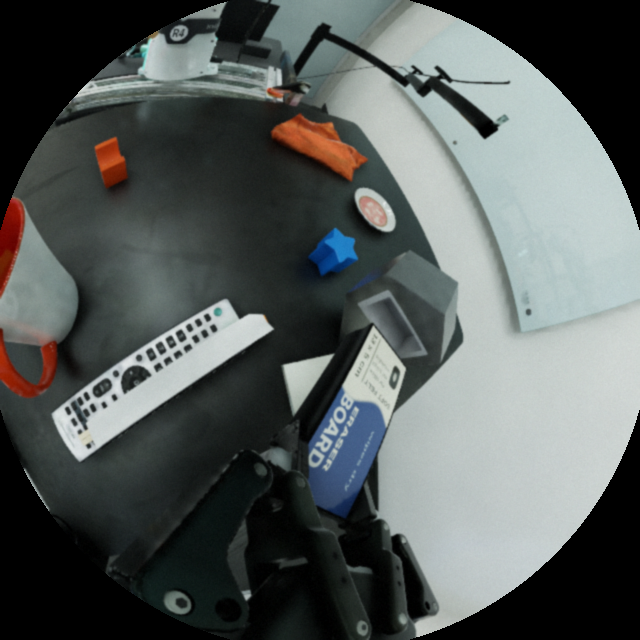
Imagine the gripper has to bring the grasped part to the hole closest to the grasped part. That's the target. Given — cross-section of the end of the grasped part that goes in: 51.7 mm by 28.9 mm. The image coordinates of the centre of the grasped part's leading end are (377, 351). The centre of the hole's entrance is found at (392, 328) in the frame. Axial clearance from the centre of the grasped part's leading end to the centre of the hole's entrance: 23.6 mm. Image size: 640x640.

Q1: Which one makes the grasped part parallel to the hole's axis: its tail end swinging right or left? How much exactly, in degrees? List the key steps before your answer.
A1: Leading end at (377, 351)
50 mm back along its center line: (355, 399)
If it were straight, that would be at (341, 396)
The difference has a component of 12.6 px right
At about 1.43 px/mm, that's 12.6 / 1.43 = 8.8 mm
Its tail end leans asin(8.8 / 50) = 10° that way, so its leading end points left
Answer: Left, 10°
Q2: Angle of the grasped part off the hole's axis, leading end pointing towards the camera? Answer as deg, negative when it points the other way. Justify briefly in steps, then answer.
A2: If it were straight, the grasped part would be seen about 55° from end-on
It's seen about 46° from end-on
Its tail end leans 55 - 46 = 9° closer to the camera, so its leading end points farther from the camera
Answer: -9
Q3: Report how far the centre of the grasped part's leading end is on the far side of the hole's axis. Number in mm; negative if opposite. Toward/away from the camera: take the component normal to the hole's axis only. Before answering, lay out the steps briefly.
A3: Leading end at (377, 351), hole at (392, 328)
Gap along the axis ≈ 23.6 mm
Pushed straight in, it lands at (390, 333)
Its miss has a component of 4.9 px farther from the camera
Scale that way ≈ 0.76 px/mm
Offset = 4.9 / 0.76 = 6.4 mm
Answer: 6.4
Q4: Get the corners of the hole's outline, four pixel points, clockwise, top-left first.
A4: (362, 307), (389, 296), (422, 350), (394, 354)
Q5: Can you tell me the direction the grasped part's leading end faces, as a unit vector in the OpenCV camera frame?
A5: [0.45, -0.57, 0.69]
